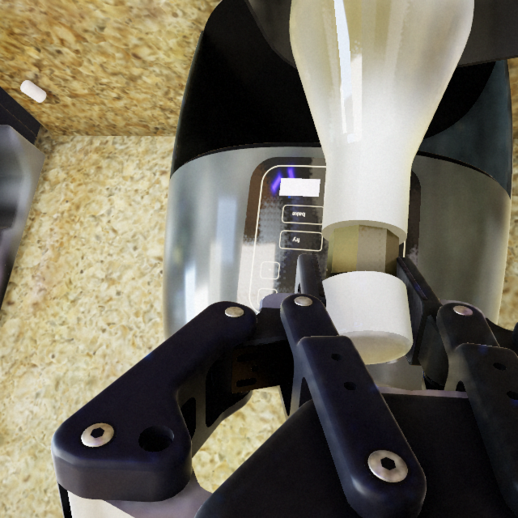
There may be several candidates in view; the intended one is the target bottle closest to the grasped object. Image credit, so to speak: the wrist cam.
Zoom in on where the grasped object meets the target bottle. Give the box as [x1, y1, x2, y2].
[260, 220, 430, 390]
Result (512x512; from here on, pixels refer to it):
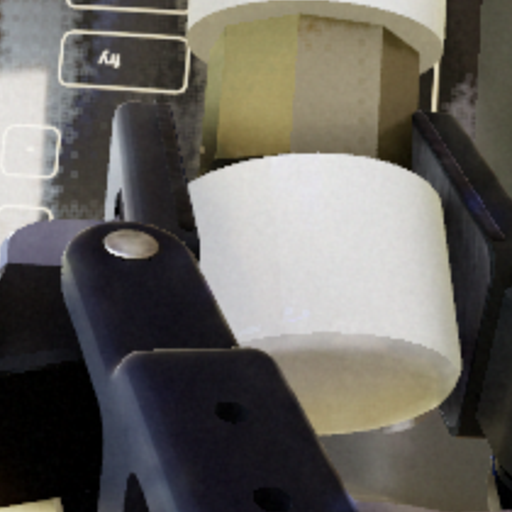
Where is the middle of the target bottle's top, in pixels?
[304, 182]
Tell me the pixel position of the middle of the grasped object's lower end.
[297, 222]
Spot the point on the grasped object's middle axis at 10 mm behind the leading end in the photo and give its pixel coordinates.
[305, 305]
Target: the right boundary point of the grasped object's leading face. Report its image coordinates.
[441, 216]
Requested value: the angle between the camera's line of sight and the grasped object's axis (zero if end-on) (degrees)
63.3
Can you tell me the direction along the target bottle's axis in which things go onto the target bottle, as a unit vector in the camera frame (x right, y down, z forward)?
[0.13, -0.95, 0.29]
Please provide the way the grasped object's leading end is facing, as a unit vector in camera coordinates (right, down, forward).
[0.04, -0.85, 0.52]
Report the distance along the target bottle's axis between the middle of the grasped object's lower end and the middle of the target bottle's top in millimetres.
7.1 mm
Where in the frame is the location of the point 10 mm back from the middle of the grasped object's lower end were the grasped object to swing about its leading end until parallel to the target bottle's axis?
[291, 311]
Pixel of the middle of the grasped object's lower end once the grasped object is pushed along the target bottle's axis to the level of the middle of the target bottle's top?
[301, 160]
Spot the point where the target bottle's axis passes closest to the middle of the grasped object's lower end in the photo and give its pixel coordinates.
[300, 241]
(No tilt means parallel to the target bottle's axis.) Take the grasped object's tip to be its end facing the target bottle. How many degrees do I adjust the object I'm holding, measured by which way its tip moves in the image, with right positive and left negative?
7.7°
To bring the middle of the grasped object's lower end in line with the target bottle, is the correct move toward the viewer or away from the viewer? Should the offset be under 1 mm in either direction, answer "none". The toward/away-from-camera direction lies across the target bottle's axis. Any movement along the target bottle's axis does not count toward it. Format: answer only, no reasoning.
Away
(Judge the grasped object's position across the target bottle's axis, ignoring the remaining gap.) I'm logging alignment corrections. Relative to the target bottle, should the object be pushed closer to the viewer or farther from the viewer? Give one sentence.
It should be pushed farther from the viewer.
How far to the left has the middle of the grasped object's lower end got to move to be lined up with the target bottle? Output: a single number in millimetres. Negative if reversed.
-0.4
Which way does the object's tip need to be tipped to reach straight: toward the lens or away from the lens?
Toward the lens, by 13.4°.
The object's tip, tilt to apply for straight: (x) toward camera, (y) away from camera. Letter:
x
